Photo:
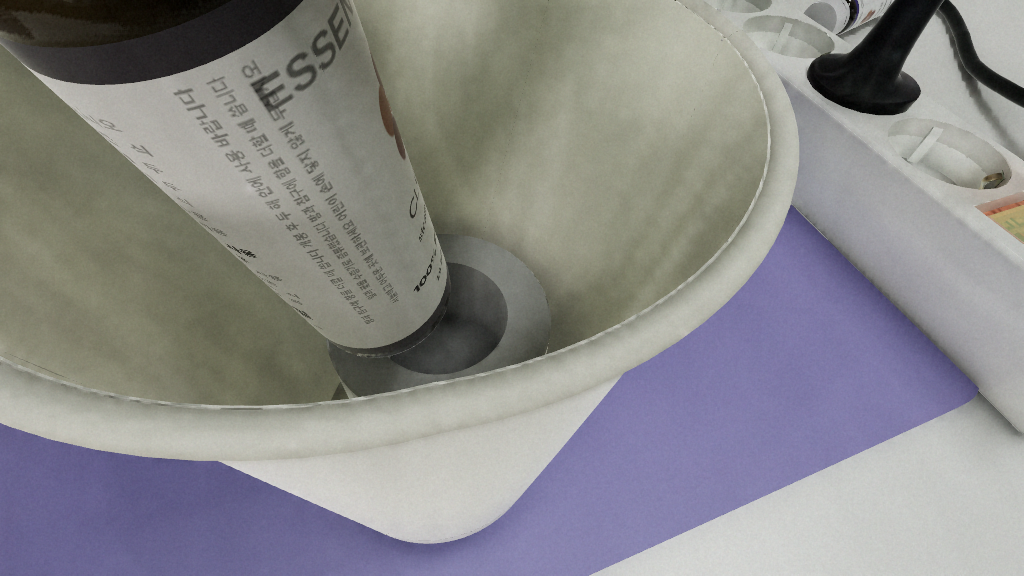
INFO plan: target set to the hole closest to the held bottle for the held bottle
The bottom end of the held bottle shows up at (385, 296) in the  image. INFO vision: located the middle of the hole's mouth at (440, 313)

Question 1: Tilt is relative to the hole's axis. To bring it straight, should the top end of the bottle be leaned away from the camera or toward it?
Lean it 9 degrees away from the camera.
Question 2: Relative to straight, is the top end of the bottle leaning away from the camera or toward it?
It leans 9 degrees toward the camera.
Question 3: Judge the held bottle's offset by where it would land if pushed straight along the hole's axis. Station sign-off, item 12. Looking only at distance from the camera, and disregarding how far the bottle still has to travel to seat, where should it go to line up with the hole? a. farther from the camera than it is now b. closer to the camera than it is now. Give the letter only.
a
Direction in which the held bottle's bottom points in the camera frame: [0.06, 0.44, 0.90]
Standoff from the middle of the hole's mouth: 14.6 mm
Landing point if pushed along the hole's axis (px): (396, 338)
